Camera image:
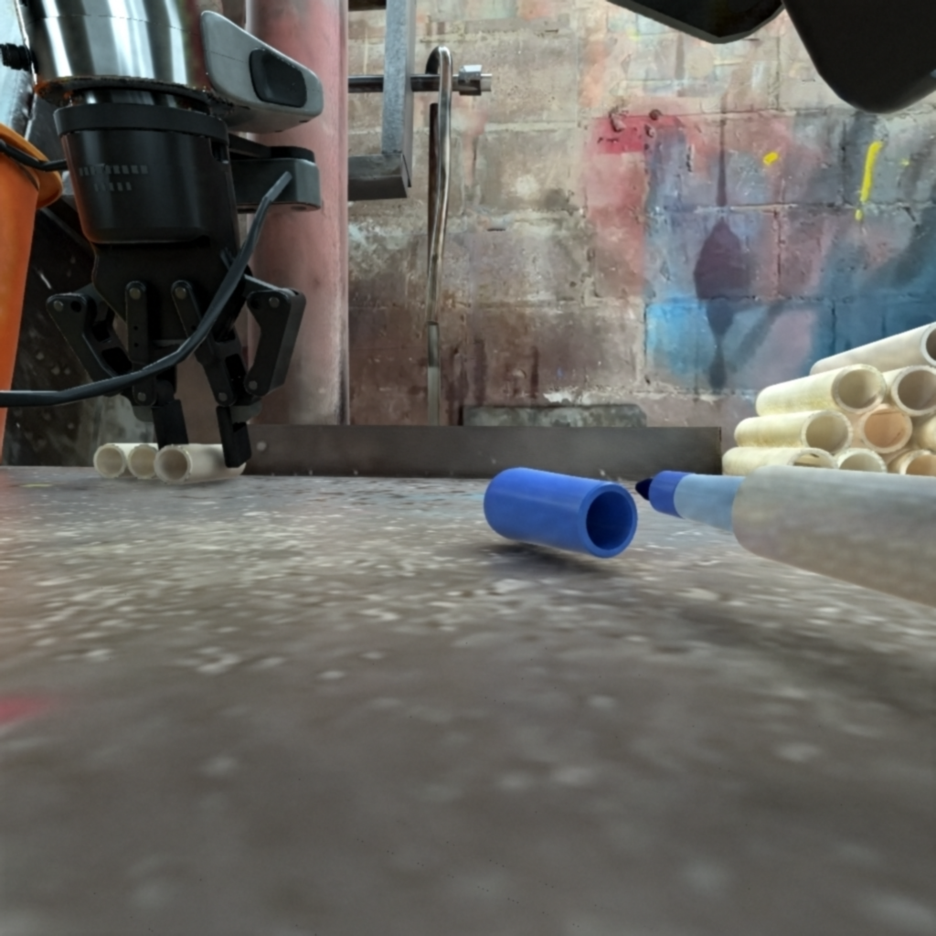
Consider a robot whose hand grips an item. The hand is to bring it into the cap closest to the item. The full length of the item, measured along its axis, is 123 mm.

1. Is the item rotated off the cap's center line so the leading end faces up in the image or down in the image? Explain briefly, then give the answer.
Leading end at [638, 487]
30 mm back along its center line: [780, 513]
If it were straight, that would be at [784, 501]
The difference has a component of 12.3 px down in the image
At about 6.95 px/mm, that's 12.3 / 6.95 = 1.8 mm
Its tail end leans asin(1.8 / 30) = 3° that way, so its leading end points up in the image
Answer: up
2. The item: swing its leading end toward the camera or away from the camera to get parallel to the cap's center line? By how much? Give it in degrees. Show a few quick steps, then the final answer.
Leading end at [638, 487]
30 mm back along its center line: [780, 513]
If it were straight, that would be at [784, 501]
The difference has a component of 2.8 px toward the camera
At about 4.55 px/mm, that's 2.8 / 4.55 = 0.6 mm
Its tail end leans asin(0.6 / 30) = 1° that way, so its leading end points away from the camera
Answer: toward, 1°
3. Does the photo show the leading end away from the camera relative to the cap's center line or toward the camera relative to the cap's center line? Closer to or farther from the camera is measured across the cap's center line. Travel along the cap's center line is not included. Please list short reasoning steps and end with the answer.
Leading end at [638, 487], cap at [609, 520]
Gap along the axis ≈ 3.5 mm
Pushed straight in, it lands at [625, 485]
Its miss has a component of 10.8 px away from the camera
Scale that way ≈ 4.02 px/mm
Offset = 10.8 / 4.02 = 2.7 mm
Answer: away
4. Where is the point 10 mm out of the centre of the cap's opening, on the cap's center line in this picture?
[647, 527]
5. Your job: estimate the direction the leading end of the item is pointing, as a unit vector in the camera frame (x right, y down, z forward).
[-0.42, -0.10, 0.90]
